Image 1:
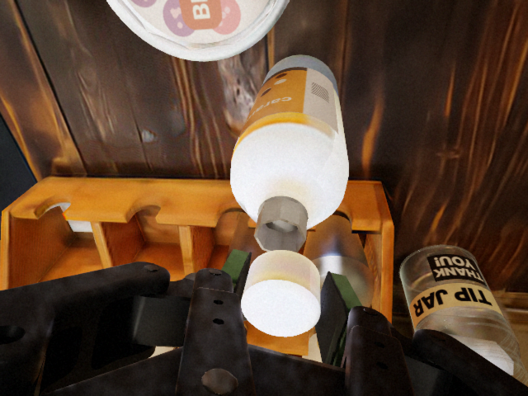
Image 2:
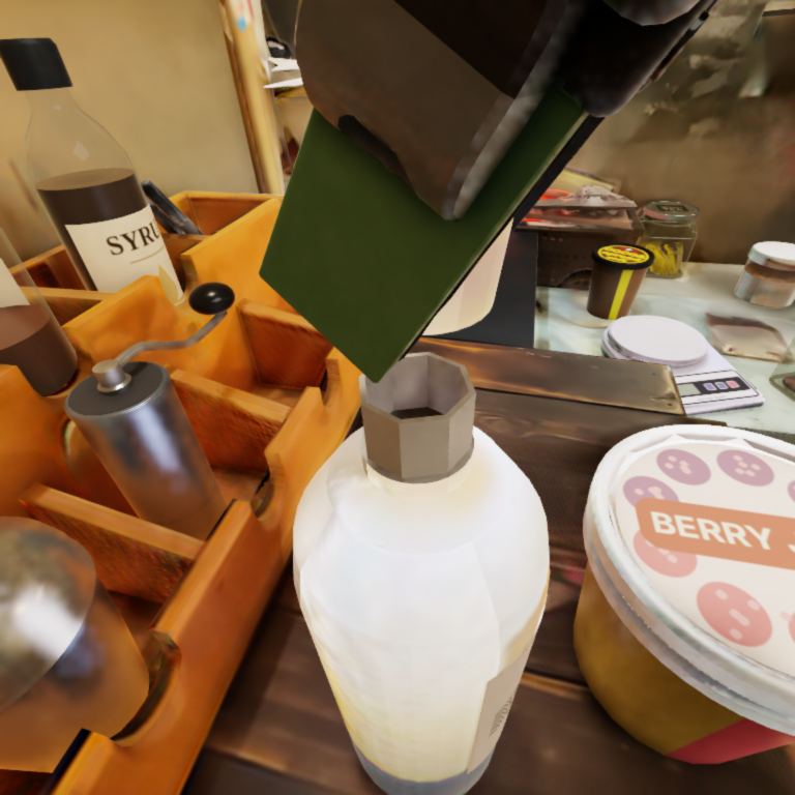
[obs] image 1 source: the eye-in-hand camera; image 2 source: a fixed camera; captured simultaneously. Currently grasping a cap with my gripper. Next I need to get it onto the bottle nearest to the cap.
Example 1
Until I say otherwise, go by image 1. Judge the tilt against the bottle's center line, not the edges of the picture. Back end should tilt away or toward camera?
away
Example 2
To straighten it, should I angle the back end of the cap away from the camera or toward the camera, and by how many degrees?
Away from the camera, 7 degrees
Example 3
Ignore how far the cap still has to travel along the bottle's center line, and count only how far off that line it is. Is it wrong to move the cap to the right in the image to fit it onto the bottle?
Yes
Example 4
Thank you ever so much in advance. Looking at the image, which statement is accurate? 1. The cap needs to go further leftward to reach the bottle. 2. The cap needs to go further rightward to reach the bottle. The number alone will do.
1
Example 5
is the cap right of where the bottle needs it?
yes
